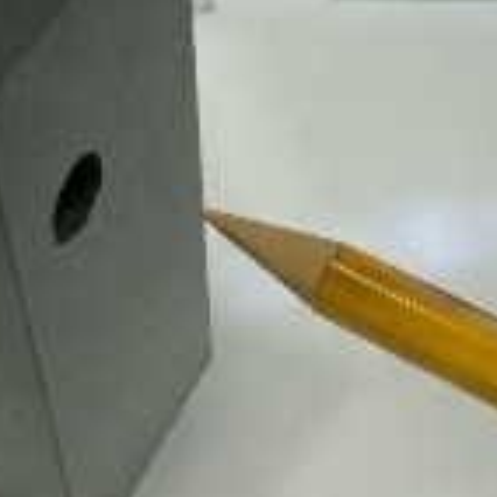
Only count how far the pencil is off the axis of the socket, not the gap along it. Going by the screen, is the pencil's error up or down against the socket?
The error is up on the screen.
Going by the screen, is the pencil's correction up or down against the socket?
The correction is down on the screen.
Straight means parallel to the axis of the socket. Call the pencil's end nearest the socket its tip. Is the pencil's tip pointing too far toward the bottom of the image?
No
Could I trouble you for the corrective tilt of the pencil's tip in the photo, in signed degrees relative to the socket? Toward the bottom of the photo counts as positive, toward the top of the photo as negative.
+6°
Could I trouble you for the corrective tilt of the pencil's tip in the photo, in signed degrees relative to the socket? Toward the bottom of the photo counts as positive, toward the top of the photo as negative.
+6°
